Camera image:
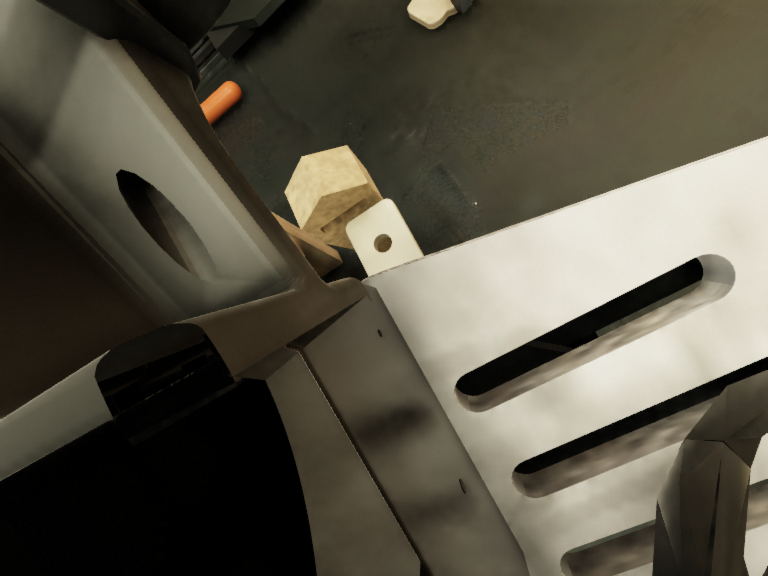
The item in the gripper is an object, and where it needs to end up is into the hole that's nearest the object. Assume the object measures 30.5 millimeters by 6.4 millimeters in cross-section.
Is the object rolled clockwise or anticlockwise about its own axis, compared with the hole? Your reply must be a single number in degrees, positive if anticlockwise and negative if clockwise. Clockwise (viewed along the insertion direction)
-1
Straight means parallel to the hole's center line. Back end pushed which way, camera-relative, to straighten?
Toward the camera.
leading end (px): [367, 211]
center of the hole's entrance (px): [344, 216]
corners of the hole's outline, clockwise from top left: [319, 229], [365, 197], [370, 202], [325, 233]
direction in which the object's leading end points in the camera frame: [-0.44, -0.86, 0.27]
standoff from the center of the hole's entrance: 4.7 mm
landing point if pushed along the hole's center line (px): [364, 205]
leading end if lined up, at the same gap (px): [348, 222]
